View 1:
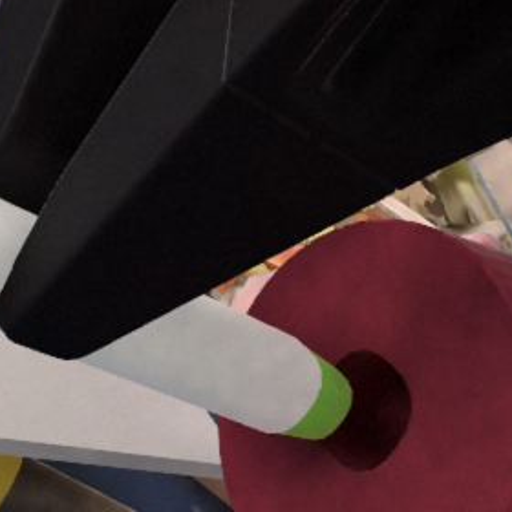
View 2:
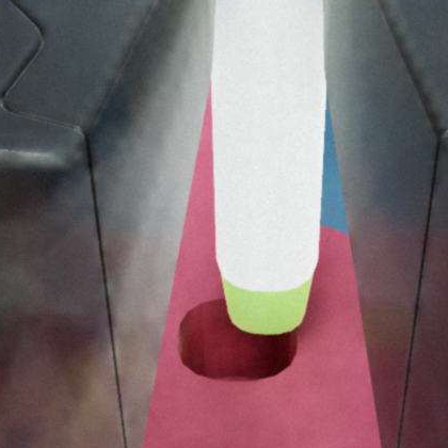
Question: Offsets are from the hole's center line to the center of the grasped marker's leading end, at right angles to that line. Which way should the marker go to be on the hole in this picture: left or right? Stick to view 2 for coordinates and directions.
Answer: left
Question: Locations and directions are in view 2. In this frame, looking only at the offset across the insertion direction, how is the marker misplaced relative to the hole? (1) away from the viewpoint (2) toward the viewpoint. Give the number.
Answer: 1
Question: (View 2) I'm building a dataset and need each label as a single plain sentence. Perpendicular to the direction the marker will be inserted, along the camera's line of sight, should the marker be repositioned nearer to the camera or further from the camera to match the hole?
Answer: It should be repositioned nearer to the camera.
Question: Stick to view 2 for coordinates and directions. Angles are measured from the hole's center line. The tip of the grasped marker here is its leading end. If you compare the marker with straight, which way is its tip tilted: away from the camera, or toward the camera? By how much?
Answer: Away from the camera, 9 degrees
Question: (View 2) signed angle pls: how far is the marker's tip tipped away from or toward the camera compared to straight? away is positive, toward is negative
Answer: +9°
